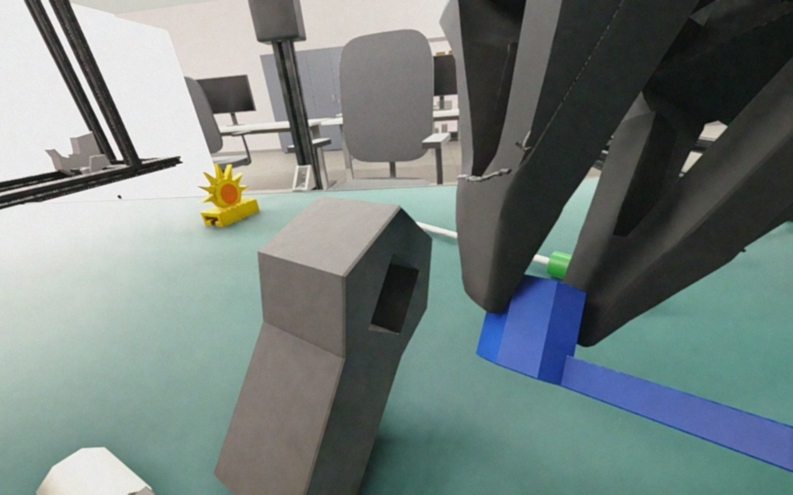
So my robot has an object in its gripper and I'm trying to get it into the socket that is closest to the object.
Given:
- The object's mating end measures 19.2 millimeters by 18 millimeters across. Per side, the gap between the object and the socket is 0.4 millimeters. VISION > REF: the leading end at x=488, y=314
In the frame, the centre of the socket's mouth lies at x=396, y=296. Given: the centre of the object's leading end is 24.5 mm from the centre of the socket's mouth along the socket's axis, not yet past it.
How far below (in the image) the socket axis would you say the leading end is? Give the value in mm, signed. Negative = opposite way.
-2.2
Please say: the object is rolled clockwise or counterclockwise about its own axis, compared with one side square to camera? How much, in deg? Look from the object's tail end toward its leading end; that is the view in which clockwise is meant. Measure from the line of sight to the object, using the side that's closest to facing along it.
clockwise, 3°
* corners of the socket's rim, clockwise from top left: x=392, y=252, x=419, y=270, x=400, y=334, x=368, y=330
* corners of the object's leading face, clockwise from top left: x=494, y=270, x=501, y=280, x=483, y=354, x=473, y=354
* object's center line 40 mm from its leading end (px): x=725, y=382
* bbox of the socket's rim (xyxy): [368, 252, 419, 334]
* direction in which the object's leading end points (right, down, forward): [-0.85, -0.18, 0.50]
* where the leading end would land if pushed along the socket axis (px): x=400, y=289
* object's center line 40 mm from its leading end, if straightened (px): x=723, y=380
